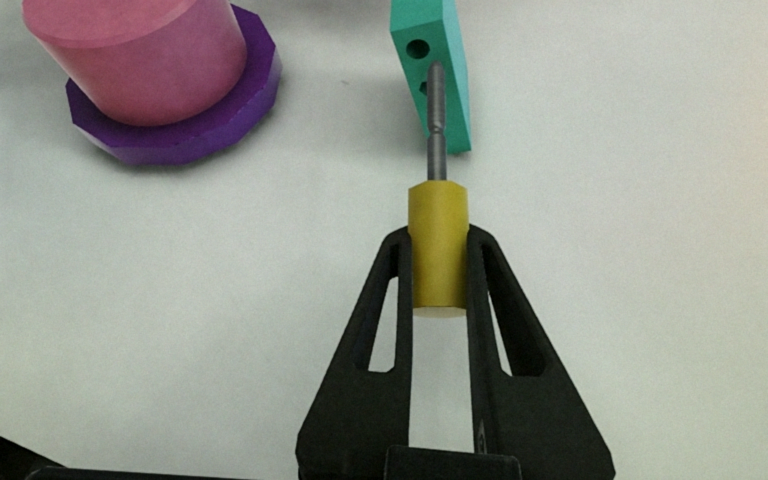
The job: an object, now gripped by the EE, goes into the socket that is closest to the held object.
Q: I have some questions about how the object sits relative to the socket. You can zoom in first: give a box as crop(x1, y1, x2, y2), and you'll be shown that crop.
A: crop(360, 0, 520, 160)
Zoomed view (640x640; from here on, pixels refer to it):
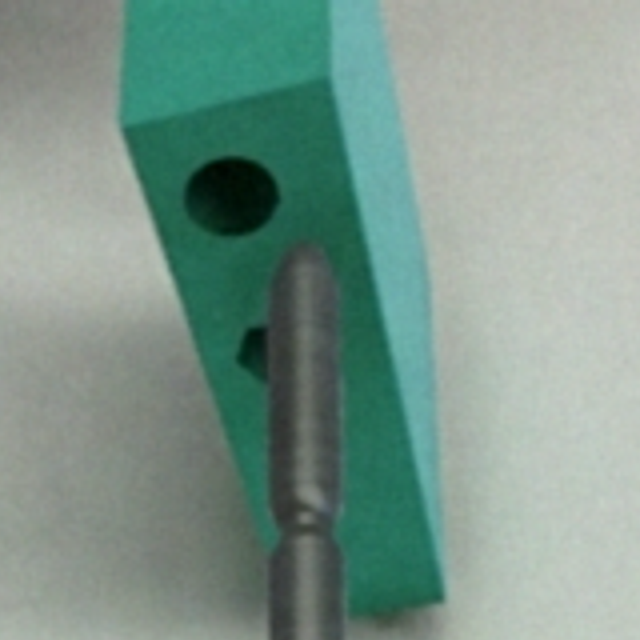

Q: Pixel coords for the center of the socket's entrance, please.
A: (231, 198)

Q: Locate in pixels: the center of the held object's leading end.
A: (303, 253)

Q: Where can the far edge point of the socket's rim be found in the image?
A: (231, 237)

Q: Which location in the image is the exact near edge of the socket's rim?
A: (230, 157)

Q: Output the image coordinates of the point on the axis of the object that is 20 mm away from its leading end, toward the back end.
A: (305, 457)

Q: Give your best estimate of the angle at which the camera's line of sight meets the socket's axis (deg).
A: 39.7

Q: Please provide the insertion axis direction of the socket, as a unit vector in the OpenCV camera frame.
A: [0.05, -0.89, 0.45]

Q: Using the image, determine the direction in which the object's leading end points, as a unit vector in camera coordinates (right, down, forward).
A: [0.03, -0.94, 0.33]

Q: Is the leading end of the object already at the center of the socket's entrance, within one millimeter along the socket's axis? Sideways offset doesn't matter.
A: No

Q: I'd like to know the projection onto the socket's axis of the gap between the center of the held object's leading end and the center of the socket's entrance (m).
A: 0.0072

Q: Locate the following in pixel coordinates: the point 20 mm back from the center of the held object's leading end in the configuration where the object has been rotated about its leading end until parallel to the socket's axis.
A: (304, 436)

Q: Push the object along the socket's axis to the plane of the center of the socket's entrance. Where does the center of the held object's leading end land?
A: (302, 193)

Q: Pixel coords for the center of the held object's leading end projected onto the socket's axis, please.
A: (229, 258)

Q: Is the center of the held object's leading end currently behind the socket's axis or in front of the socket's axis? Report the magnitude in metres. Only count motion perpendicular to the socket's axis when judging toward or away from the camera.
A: 0.0002 m in front

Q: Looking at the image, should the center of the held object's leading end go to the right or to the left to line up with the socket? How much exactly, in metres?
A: 0.0060 m left

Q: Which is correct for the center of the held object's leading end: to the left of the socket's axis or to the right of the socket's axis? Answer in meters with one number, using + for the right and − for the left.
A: 0.0060

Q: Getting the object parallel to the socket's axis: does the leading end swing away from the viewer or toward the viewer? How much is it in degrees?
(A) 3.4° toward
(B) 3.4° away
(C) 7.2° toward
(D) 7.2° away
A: D

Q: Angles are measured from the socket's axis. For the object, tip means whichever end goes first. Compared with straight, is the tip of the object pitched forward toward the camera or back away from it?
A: The tip is pitched forward toward the camera.
